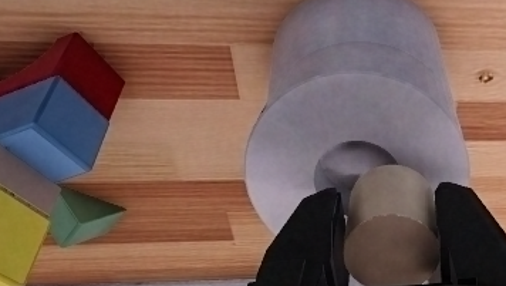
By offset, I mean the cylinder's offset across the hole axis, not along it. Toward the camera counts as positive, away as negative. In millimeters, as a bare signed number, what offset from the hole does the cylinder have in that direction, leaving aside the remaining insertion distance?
-3

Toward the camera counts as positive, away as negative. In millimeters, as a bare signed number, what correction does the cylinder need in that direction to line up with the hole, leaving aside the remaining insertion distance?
3

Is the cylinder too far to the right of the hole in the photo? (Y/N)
Y
